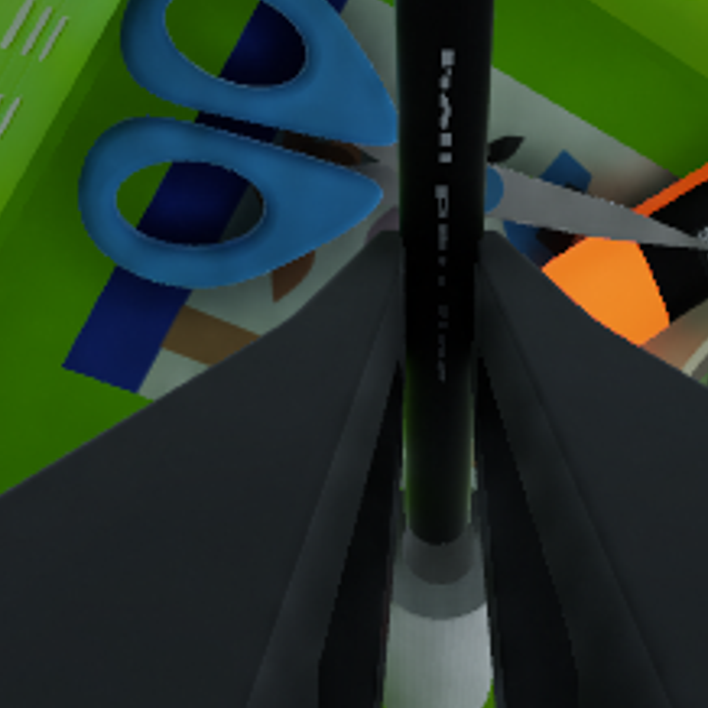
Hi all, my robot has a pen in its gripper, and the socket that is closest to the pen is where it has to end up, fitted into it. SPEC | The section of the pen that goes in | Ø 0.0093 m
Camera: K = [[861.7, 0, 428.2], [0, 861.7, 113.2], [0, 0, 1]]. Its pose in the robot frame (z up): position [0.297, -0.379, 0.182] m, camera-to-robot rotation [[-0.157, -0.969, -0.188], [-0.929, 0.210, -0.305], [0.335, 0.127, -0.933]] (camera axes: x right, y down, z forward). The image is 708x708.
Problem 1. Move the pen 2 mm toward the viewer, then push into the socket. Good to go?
Not yet. Swing the pen's tail end 4° toward the viewer, pivoting on its leading end. Then make that move, and slide it straight in.
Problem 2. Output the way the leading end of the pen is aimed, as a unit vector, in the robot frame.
[-0.92, 0.01, -0.40]
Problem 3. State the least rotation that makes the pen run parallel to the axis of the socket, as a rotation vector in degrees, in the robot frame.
[0, -4, 1]
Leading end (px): (437, 517)
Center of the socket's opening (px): (439, 544)
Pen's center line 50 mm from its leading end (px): (441, 260)
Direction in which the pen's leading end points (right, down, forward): [0.00, 0.84, 0.54]
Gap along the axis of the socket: 4 mm
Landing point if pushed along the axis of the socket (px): (437, 531)
